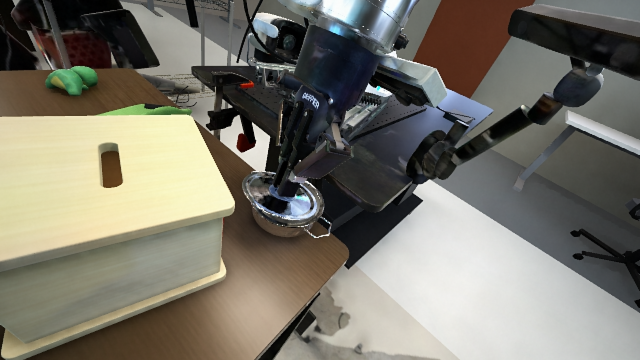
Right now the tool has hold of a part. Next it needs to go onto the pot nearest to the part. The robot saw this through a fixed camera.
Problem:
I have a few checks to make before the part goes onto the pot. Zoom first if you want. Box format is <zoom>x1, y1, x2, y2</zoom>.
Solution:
<zoom>180, 100, 360, 280</zoom>
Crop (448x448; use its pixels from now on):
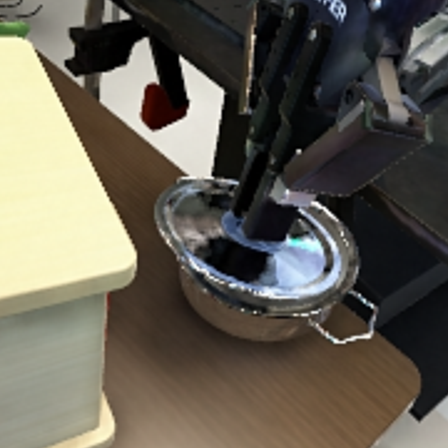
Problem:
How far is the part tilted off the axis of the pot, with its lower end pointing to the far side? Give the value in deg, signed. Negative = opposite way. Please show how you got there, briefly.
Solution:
Lower end at (251, 235)
10 mm back along its center line: (258, 219)
If it were straight, that would be at (255, 221)
The difference has a component of 2.6 px to the far side
At about 1.34 px/mm, that's 2.6 / 1.34 = 1.9 mm
Its rear end leans asin(1.9 / 10) = 11° that way, so its lower end points to the near side
=> -11
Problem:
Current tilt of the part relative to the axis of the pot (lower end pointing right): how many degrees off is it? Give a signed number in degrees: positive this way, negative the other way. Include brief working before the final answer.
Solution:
Lower end at (251, 235)
10 mm back along its center line: (258, 219)
If it were straight, that would be at (255, 221)
The difference has a component of 2.8 px right
At about 2.05 px/mm, that's 2.8 / 2.05 = 1.4 mm
Its rear end leans asin(1.4 / 10) = 8° that way, so its lower end points left
=> -8
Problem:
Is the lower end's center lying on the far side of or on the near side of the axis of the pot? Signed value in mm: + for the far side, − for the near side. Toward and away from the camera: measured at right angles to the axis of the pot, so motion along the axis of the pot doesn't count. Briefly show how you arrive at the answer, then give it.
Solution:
Lower end at (251, 235), pot at (270, 242)
Gap along the axis ≈ 14.8 mm
Pushed straight on, it lands at (246, 256)
Its miss has a component of 18.9 px to the near side
Scale that way ≈ 1.32 px/mm
Offset = 18.9 / 1.32 = 14.3 mm
=> -14.3
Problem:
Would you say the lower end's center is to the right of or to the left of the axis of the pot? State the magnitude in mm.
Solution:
10.2 mm left
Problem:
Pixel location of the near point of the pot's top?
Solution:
(253, 313)
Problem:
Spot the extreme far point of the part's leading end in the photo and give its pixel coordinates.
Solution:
(261, 192)
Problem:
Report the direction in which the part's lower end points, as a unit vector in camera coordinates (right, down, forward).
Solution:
[-0.41, 0.82, 0.41]
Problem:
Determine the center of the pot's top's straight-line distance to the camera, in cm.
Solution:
33.3 cm
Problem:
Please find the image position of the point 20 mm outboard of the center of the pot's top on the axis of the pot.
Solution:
(277, 215)
